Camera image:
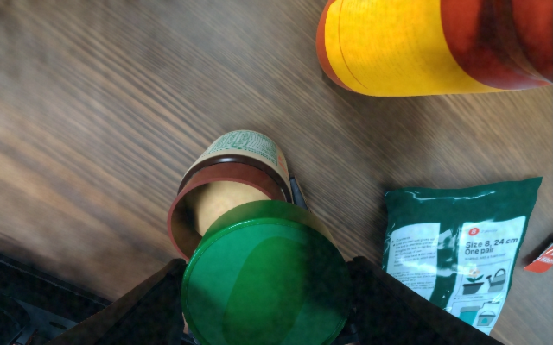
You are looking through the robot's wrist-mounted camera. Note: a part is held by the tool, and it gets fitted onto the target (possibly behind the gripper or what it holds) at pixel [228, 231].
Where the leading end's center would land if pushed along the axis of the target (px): (268, 251)
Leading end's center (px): (267, 267)
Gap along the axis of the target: 11 mm

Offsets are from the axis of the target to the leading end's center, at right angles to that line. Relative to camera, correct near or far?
Near

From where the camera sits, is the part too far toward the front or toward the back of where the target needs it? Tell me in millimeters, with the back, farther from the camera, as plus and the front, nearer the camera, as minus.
+10 mm
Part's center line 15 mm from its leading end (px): (267, 289)

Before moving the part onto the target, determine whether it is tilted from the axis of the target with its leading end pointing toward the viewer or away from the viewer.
Away

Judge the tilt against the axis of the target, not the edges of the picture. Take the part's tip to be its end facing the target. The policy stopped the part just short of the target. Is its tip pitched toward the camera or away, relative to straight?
Its tip is pitched away from the camera.
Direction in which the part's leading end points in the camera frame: [-0.03, -0.18, 0.98]
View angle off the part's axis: 33 degrees
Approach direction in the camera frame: [-0.02, -0.40, 0.92]
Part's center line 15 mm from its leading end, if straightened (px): (267, 296)
